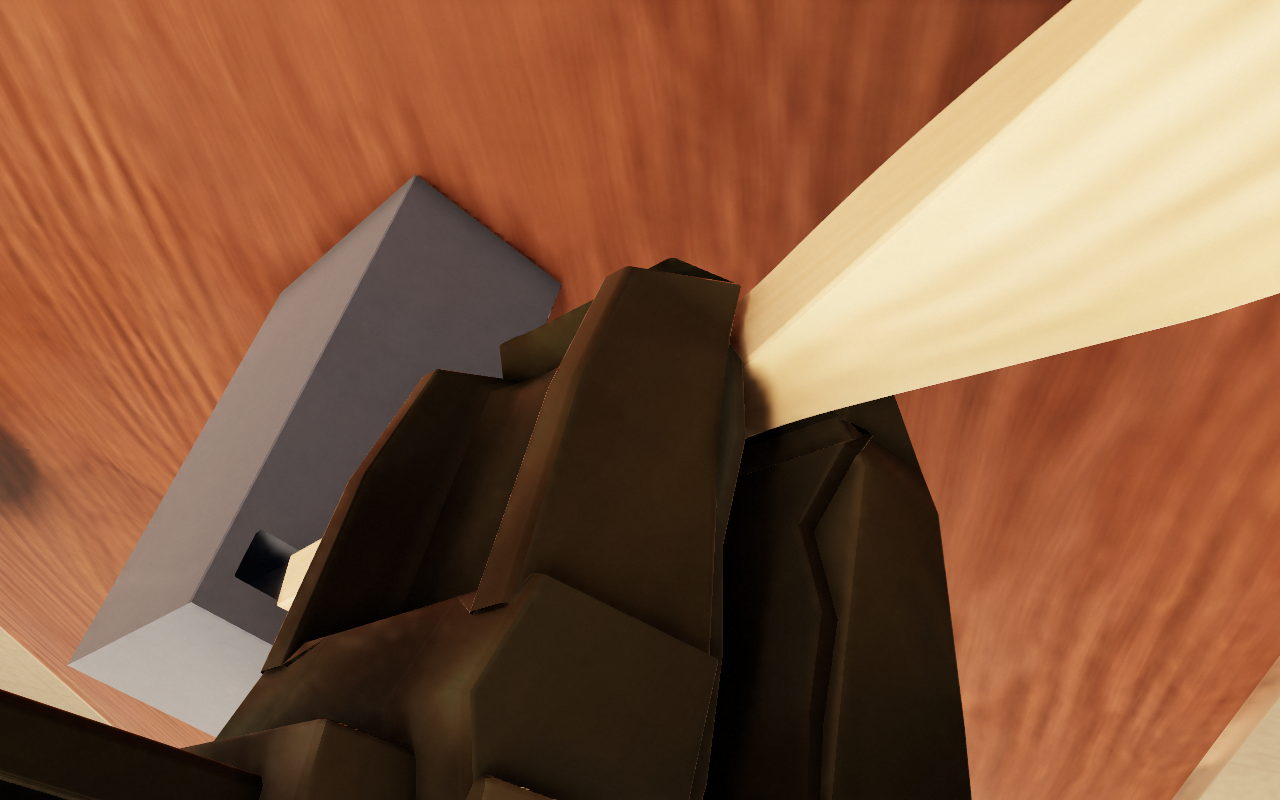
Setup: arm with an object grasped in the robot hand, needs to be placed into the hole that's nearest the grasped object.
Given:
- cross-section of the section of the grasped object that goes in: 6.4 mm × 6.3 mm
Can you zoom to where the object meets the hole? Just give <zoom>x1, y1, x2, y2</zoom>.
<zoom>40, 480, 360, 800</zoom>
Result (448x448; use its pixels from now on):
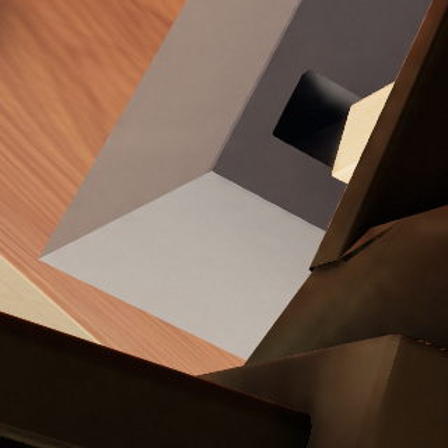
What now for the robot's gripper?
Turn the object 9 degrees clockwise, as seen from its rear end. Move the object 5 mm toward the top of the picture and 10 mm to the far side. Then guide it straight in.
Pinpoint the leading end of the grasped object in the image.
[376, 154]
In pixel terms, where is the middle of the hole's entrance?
[322, 119]
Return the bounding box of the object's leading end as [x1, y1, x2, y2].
[328, 104, 423, 205]
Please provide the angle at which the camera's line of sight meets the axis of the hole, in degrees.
26 degrees
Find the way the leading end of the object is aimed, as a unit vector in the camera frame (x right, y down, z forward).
[-0.64, 0.32, 0.70]
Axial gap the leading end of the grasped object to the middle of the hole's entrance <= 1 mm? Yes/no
no
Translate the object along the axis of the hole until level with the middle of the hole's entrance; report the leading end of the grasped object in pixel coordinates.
[243, 214]
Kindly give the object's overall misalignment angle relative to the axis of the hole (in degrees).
2 degrees
